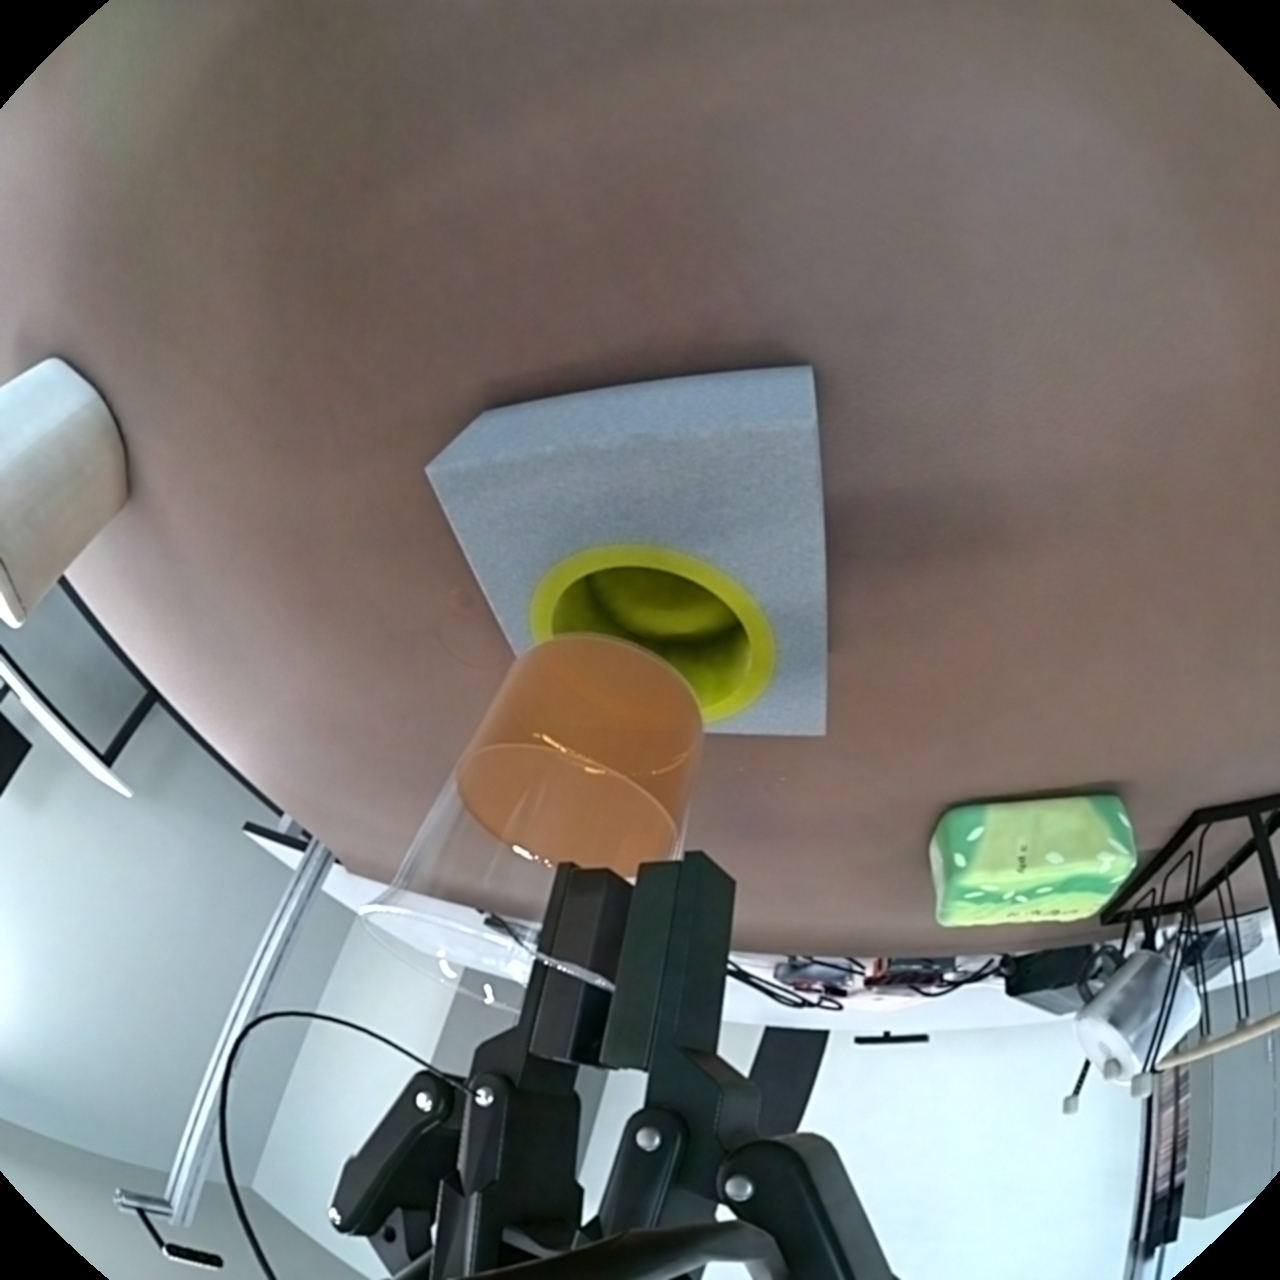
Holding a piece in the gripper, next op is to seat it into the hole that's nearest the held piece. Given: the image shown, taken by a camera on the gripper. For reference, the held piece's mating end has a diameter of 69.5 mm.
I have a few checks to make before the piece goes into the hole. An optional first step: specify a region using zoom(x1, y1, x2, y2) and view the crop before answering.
zoom(260, 360, 1030, 1130)
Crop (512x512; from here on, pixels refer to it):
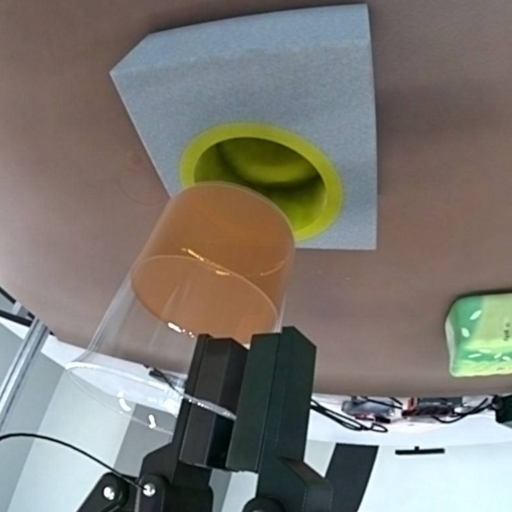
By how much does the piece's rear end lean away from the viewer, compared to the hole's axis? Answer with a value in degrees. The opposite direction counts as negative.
-6
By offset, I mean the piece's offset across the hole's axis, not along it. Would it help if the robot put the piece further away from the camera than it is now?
No
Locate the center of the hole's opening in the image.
(258, 191)
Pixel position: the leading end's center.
(229, 230)
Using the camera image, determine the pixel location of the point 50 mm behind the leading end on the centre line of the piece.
(199, 312)
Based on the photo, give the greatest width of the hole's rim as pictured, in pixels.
136 px
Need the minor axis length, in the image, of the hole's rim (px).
92 px
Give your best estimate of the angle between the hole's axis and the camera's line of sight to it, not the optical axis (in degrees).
48 degrees
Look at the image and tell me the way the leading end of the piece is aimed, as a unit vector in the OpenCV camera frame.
[0.22, -0.63, 0.74]
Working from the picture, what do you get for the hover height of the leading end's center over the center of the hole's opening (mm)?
28.9 mm
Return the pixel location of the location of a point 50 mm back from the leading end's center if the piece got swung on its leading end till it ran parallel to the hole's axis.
(200, 317)
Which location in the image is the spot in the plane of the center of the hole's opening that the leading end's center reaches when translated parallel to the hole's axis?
(243, 190)
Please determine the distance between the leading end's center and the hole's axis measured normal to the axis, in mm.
8.7 mm
